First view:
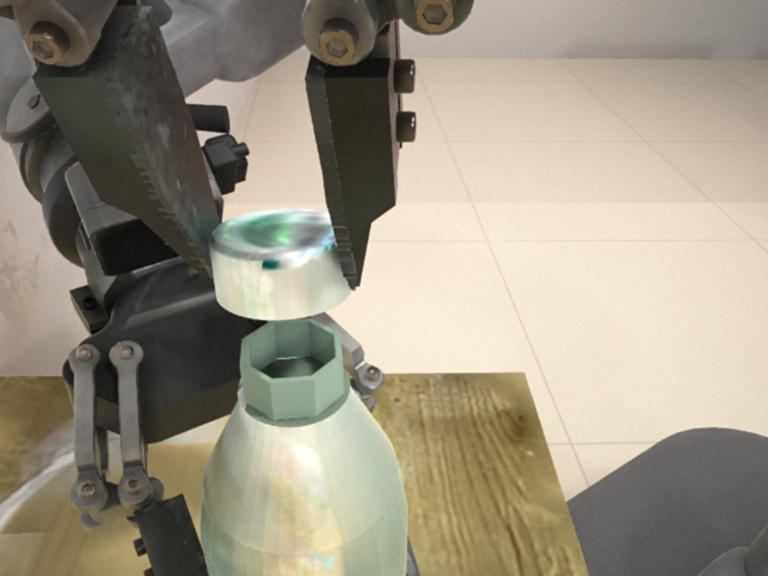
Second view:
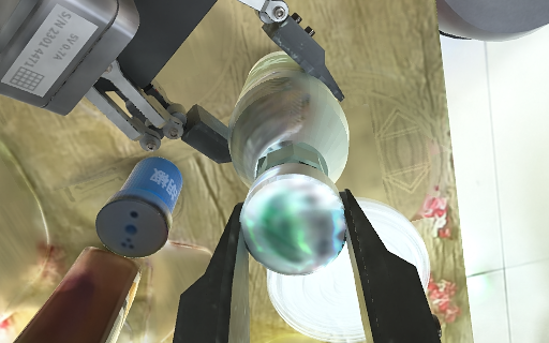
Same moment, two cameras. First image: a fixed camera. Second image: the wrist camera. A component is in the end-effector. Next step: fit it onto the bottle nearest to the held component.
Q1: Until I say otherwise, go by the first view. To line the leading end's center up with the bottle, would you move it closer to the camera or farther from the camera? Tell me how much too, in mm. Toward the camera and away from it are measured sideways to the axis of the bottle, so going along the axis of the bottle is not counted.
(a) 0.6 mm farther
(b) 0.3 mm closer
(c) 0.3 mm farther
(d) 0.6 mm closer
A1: d
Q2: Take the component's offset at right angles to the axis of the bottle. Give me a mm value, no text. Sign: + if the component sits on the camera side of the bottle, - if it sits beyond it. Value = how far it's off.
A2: -0.6
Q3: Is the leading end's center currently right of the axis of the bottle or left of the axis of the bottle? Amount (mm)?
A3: 0.3 mm left
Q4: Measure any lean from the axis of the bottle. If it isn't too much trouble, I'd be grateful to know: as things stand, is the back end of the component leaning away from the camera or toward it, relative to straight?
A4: Away
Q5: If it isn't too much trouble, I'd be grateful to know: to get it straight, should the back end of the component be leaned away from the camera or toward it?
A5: Toward
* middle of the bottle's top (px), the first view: [291, 348]
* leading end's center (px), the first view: [285, 290]
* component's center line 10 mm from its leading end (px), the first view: [281, 248]
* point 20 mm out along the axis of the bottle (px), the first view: [285, 276]
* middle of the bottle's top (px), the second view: [293, 189]
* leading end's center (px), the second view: [294, 210]
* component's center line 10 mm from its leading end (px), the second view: [293, 222]
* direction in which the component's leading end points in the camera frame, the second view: [0.05, -0.26, 0.96]
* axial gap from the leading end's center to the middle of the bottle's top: 16.0 mm
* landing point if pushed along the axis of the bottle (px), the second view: [291, 187]
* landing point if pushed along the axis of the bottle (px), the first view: [289, 346]
